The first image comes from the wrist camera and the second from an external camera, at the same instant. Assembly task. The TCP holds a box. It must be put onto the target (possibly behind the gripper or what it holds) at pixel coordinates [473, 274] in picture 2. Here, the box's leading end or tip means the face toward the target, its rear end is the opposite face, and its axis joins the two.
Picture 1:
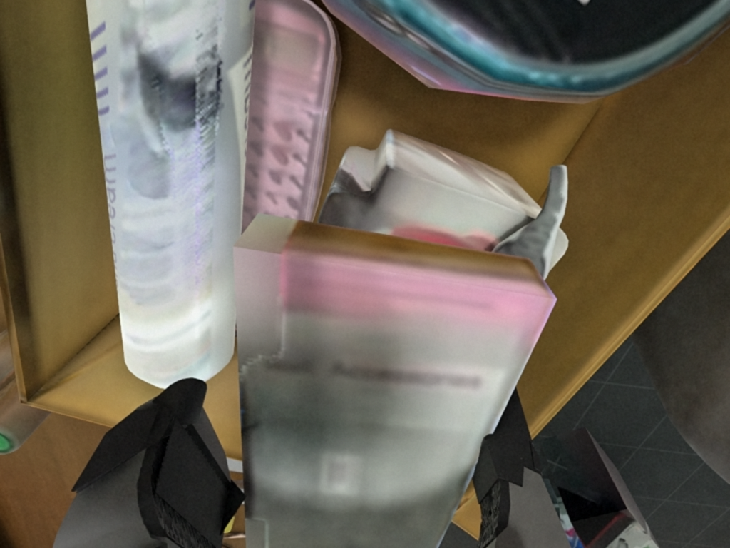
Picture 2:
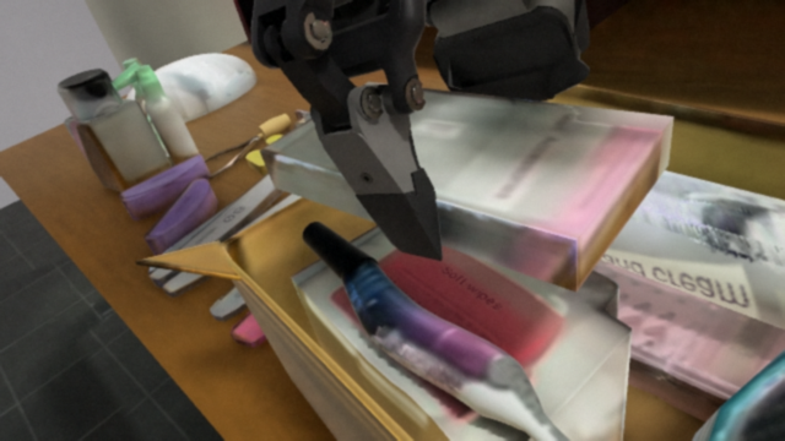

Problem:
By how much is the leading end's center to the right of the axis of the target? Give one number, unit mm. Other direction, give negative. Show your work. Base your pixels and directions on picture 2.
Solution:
Leading end at [448, 177], target at [473, 274]
Gap along the axis ≈ 51.9 mm
Pushed straight on, it lands at [465, 273]
Its miss has a component of 7.8 px left
Scale that way ≈ 2.22 px/mm
Offset = 7.8 / 2.22 = 3.5 mm
Answer: -3.5
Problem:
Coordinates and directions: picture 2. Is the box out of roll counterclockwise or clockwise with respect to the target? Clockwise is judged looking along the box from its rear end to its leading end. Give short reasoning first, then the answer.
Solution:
Across its leading end, its midline runs from [330, 148] to [629, 221]
Matched to the target, that would run from [354, 133] to [603, 250]
So it's rolled about 13° counterclockwise
Answer: counterclockwise
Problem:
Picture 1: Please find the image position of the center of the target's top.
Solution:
[366, 317]
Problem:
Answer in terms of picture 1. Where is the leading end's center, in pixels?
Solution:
[359, 416]
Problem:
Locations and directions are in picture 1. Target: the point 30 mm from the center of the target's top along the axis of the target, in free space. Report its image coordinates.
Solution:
[362, 363]
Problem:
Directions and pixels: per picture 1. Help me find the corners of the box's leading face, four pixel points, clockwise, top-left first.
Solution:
[258, 213], [531, 254], [417, 532], [257, 512]
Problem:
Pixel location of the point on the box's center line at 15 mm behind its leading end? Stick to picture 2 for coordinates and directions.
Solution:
[442, 145]
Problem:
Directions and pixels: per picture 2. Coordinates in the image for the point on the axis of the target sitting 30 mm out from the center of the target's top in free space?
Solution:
[465, 222]
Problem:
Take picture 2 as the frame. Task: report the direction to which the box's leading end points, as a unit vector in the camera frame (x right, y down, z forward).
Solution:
[0.21, 0.79, 0.58]
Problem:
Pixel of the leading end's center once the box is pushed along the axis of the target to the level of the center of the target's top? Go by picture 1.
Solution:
[366, 324]
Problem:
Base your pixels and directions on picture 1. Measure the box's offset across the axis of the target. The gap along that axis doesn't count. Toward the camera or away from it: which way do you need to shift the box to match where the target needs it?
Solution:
Toward
